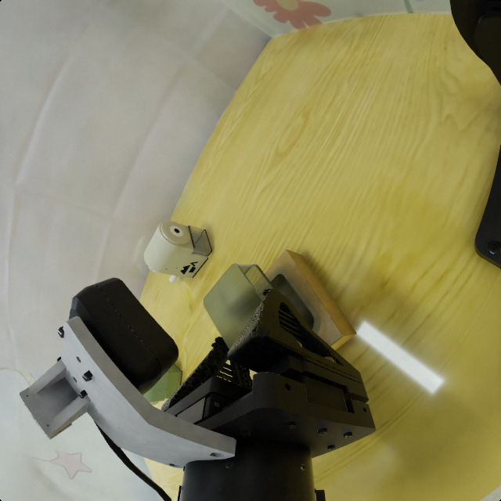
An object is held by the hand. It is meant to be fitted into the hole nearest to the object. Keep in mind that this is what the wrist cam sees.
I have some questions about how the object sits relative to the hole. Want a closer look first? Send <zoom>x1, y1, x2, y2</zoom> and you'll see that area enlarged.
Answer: <zoom>190, 230, 340, 380</zoom>
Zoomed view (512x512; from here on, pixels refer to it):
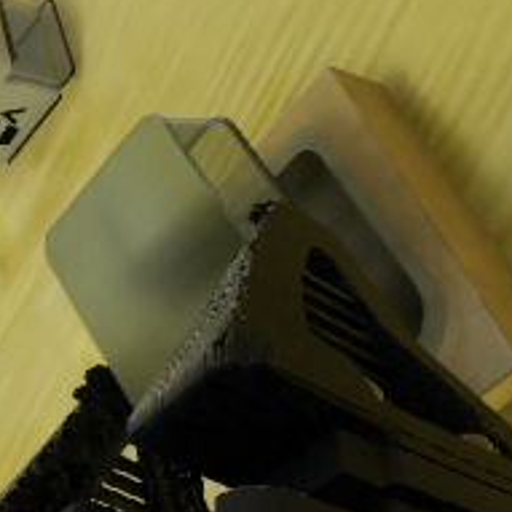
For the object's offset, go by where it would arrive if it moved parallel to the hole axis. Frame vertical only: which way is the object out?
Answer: Toward the top
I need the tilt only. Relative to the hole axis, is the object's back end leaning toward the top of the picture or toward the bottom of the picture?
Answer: down
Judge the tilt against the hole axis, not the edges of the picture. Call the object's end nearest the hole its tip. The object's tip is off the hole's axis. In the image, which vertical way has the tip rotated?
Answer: Up
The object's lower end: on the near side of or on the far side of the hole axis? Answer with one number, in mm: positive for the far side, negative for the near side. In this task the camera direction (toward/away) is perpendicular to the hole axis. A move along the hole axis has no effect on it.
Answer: +0.3
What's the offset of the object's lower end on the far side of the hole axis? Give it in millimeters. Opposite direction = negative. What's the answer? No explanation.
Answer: +0.3
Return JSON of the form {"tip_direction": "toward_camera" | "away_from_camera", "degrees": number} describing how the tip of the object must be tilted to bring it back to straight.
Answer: {"tip_direction": "toward_camera", "degrees": 8.7}
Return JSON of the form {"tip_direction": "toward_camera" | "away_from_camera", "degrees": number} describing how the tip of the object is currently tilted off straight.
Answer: {"tip_direction": "away_from_camera", "degrees": 8.7}
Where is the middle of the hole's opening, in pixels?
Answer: (301, 295)
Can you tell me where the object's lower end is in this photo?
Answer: (228, 275)
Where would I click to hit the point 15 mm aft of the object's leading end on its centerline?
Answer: (186, 285)
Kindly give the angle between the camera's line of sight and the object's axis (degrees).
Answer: 37.1
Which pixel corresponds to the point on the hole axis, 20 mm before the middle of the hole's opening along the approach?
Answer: (245, 294)
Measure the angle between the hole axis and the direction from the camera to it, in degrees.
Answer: 39.7
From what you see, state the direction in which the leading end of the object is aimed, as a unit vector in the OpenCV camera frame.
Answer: [0.61, 0.06, 0.79]
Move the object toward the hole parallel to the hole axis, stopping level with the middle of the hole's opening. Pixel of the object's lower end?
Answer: (300, 279)
